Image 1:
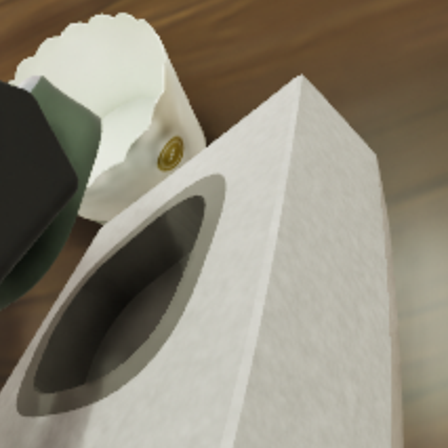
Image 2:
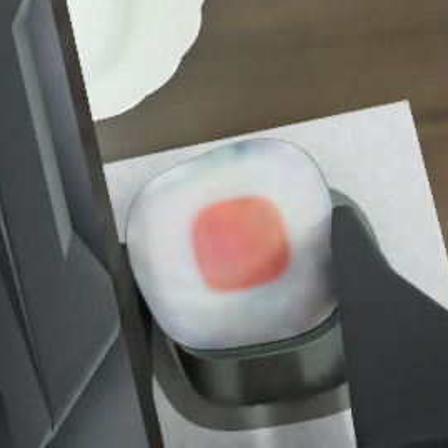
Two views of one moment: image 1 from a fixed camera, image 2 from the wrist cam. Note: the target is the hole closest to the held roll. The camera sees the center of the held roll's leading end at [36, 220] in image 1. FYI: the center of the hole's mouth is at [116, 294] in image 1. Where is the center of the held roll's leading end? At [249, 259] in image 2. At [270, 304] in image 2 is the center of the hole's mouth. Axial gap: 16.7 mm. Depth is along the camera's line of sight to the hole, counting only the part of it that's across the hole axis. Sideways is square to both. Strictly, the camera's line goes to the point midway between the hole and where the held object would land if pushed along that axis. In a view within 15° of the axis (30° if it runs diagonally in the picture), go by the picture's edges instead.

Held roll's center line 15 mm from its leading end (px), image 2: [237, 241]
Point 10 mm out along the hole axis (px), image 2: [260, 282]
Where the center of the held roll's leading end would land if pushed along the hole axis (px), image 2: [265, 297]
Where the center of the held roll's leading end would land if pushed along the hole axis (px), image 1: [117, 289]
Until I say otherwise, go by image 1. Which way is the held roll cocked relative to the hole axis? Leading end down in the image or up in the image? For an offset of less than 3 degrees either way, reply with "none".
Up
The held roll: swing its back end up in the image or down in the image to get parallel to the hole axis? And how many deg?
Up, 10.2 degrees
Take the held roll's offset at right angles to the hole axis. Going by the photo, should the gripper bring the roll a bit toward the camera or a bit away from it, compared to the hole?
A bit toward the camera, 1.3 mm.
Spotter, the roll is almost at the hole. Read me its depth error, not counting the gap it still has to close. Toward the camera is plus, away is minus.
-1.3 mm
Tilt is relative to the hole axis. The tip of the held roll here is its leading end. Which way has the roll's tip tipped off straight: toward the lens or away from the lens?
Away from the lens, by 9.6°.
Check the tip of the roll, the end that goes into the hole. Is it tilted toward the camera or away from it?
Away from it
